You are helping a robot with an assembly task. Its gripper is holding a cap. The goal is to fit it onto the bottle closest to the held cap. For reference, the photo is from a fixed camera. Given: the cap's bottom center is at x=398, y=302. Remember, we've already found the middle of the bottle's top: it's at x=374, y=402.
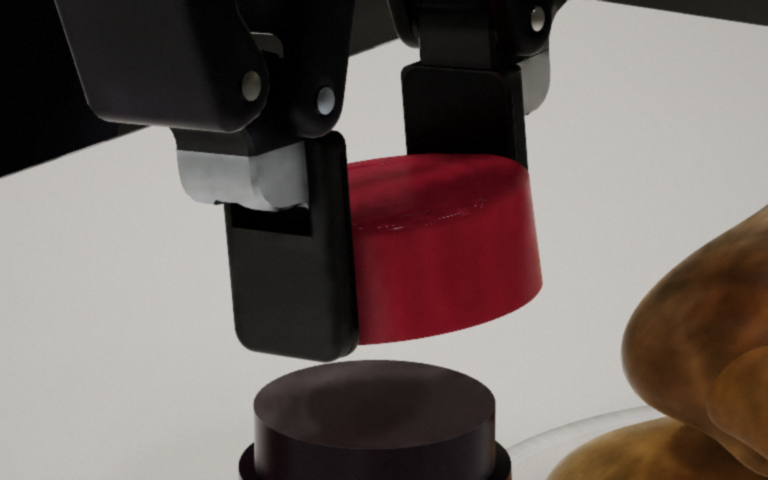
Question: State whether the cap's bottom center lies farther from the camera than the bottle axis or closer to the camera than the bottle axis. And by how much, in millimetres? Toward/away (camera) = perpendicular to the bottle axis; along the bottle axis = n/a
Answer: 3 mm closer

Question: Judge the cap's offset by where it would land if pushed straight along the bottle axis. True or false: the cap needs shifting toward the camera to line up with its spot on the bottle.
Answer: False

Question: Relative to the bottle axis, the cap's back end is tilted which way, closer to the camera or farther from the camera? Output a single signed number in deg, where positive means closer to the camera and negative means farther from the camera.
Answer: -5

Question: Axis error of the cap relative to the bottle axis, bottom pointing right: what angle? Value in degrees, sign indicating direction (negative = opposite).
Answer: 7

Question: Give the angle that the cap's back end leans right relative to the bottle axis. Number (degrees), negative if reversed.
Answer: -7
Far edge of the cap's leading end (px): x=399, y=266
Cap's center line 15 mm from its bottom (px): x=386, y=217
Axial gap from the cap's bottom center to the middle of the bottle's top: 19 mm
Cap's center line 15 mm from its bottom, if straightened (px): x=398, y=218
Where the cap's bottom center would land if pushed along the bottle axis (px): x=399, y=408
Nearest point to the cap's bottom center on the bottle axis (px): x=373, y=297
